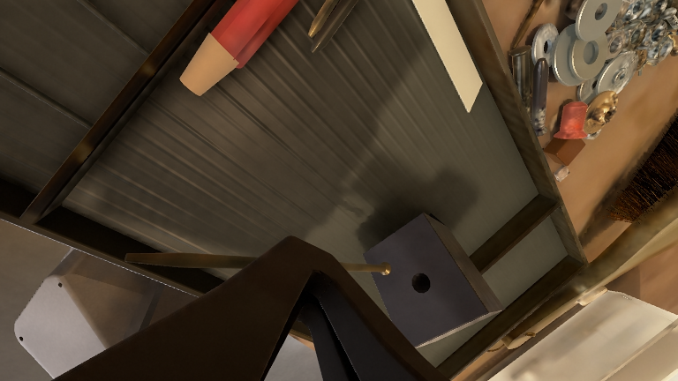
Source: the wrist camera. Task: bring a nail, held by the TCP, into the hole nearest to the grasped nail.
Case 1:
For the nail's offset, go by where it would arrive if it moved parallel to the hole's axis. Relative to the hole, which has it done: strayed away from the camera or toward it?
away

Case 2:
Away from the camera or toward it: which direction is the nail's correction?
Toward the camera.

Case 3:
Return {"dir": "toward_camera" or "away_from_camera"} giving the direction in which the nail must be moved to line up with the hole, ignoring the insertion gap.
{"dir": "toward_camera"}

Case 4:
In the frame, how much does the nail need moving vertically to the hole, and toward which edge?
3.4 mm, toward the bottom edge

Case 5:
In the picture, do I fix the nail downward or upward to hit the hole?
Fix it downward in the picture.

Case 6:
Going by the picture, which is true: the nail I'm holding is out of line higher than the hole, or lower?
higher

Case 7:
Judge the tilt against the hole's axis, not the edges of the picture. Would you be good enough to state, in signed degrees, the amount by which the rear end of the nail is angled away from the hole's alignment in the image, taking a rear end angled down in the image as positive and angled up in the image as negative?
+3°

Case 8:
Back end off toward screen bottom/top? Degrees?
Toward screen bottom, 3°

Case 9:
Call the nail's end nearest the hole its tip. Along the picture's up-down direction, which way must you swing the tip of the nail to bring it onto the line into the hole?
Downward
